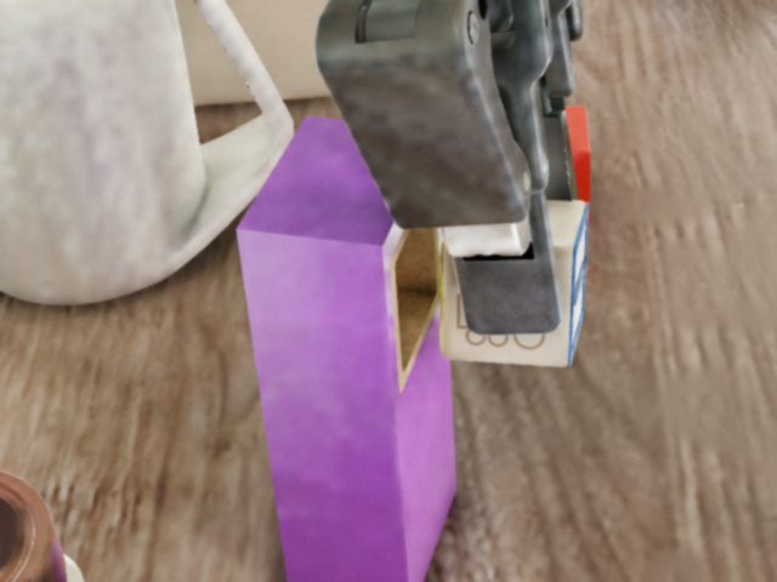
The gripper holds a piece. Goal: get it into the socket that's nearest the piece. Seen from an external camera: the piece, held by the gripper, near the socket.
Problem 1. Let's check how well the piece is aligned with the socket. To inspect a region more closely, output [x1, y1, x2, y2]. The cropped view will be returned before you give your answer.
[290, 40, 660, 410]
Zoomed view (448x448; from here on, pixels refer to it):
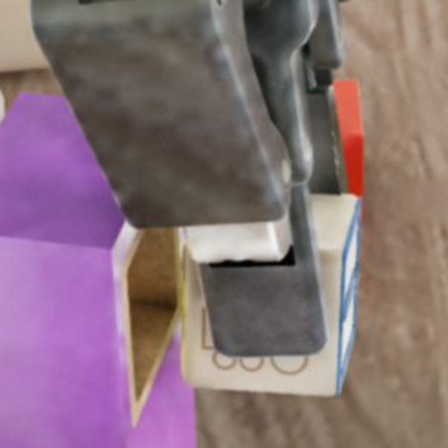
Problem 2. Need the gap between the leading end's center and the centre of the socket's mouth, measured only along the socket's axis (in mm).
3.5 mm
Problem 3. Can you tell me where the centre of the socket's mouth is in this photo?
[153, 290]
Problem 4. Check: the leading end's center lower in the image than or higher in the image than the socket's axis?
higher
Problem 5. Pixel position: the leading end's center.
[194, 285]
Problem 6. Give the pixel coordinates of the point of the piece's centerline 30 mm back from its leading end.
[348, 297]
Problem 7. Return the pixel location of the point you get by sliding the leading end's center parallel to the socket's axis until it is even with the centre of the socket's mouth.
[177, 283]
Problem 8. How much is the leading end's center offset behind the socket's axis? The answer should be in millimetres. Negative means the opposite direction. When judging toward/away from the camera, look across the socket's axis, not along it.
18.6
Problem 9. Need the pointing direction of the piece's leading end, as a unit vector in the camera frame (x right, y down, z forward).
[-0.98, -0.08, 0.20]
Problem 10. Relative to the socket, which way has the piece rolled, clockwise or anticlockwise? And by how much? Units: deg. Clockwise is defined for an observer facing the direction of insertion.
clockwise, 14°
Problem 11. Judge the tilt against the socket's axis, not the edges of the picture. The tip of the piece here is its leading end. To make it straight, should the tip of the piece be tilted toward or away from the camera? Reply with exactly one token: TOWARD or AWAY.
AWAY
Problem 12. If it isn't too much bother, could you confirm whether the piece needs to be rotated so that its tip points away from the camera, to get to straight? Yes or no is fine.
Yes
